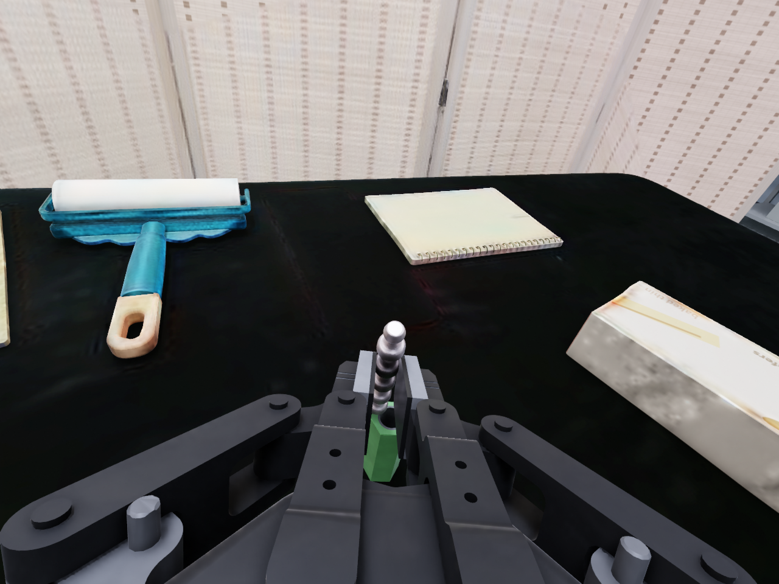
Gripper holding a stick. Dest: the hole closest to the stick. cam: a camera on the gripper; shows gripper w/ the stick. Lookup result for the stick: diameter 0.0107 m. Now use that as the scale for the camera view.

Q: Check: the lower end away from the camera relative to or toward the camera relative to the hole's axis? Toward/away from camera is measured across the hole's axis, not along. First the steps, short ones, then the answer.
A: Lower end at [377, 404], hole at [391, 417]
Gap along the axis ≈ 3.5 mm
Pushed straight in, it lands at [376, 408]
Its miss has a component of 5.6 px away from the camera
Scale that way ≈ 1.7 px/mm
Offset = 5.6 / 1.7 = 3.3 mm
Answer: away

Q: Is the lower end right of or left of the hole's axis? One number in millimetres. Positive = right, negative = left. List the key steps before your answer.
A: Lower end at [377, 404], hole at [391, 417]
Gap along the axis ≈ 3.5 mm
Pushed straight in, it lands at [376, 408]
Its miss has a component of 16.3 px left
Scale that way ≈ 1.94 px/mm
Offset = 16.3 / 1.94 = 8.4 mm
Answer: -8.4

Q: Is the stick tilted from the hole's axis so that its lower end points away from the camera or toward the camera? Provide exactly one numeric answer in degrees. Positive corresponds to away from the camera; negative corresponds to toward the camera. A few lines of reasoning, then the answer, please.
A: Lower end at [377, 404]
50 mm back along its center line: [387, 363]
If it were straight, that would be at [389, 337]
The difference has a component of 23.3 px toward the camera
At about 1.78 px/mm, that's 23.3 / 1.78 = 13.1 mm
Its tail end leans asin(13.1 / 50) = 15° that way, so its lower end points away from the camera
Answer: 15
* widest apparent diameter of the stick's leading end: 21 px
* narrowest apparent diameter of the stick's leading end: 20 px
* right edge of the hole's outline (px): [402, 420]
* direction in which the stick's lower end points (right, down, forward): [-0.11, 0.58, 0.81]
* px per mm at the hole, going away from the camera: 1.7
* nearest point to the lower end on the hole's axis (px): [392, 413]
